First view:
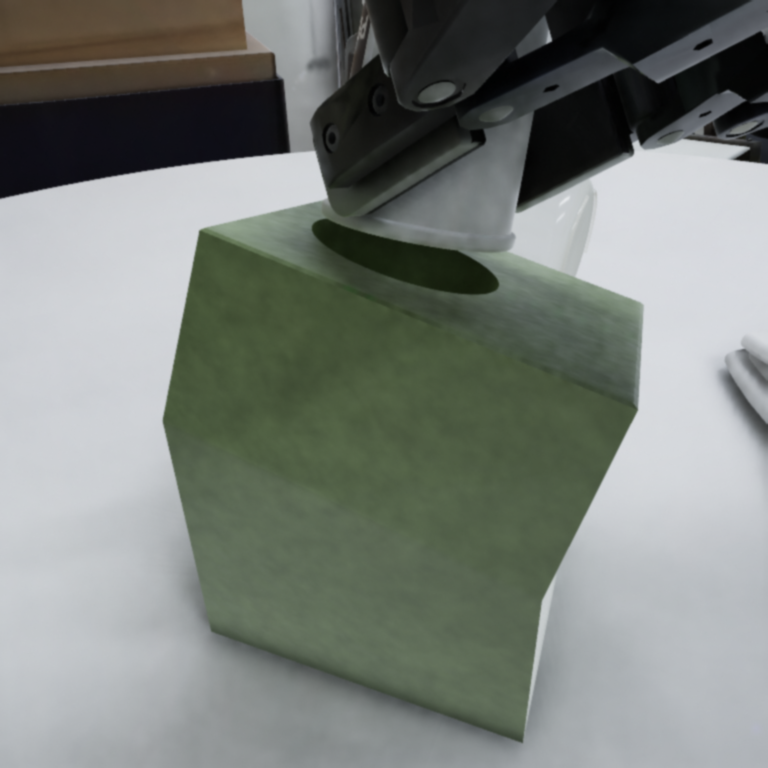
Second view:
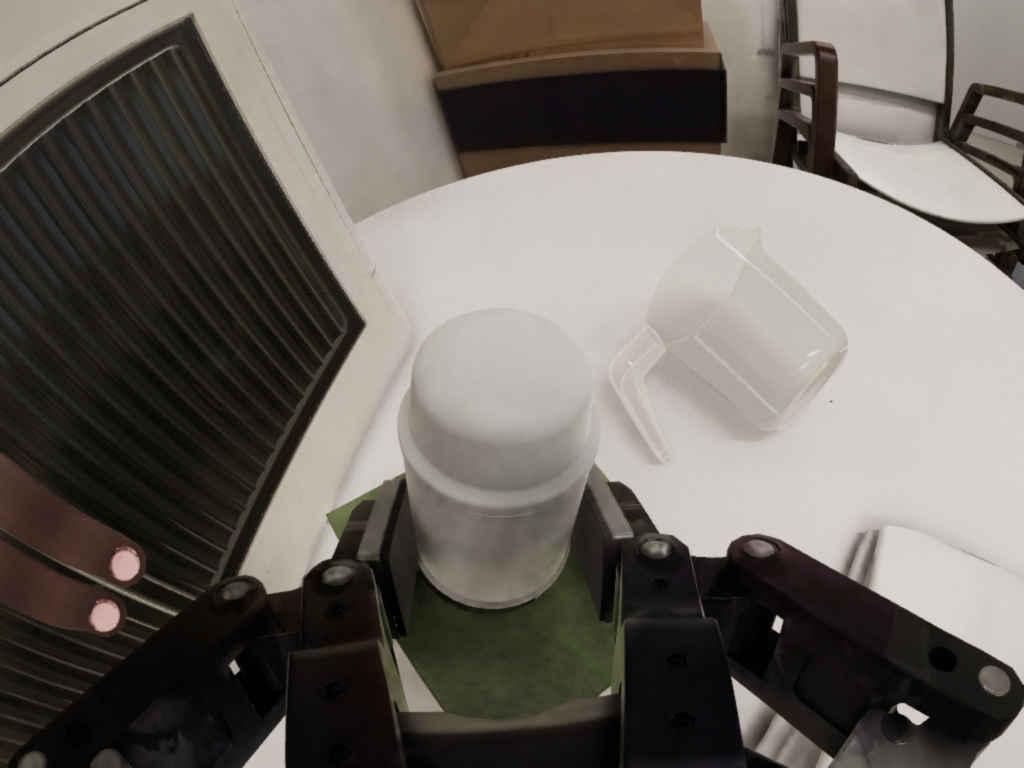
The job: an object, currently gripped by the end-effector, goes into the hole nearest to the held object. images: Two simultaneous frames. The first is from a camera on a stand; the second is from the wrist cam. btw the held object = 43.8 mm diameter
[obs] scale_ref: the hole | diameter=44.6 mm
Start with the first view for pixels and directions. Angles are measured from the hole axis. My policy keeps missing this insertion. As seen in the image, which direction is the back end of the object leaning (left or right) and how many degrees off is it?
Left, 6 degrees
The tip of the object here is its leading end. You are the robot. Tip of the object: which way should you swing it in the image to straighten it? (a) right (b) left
b
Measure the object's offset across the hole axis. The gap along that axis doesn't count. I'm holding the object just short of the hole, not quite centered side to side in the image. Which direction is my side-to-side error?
Rightward.
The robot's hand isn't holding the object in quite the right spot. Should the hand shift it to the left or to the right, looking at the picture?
It should shift it to the left.
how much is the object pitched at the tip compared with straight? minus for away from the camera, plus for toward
+5°
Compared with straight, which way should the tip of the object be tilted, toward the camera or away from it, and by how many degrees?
Away from the camera, 5°
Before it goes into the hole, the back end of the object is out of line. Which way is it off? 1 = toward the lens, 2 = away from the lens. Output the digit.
2
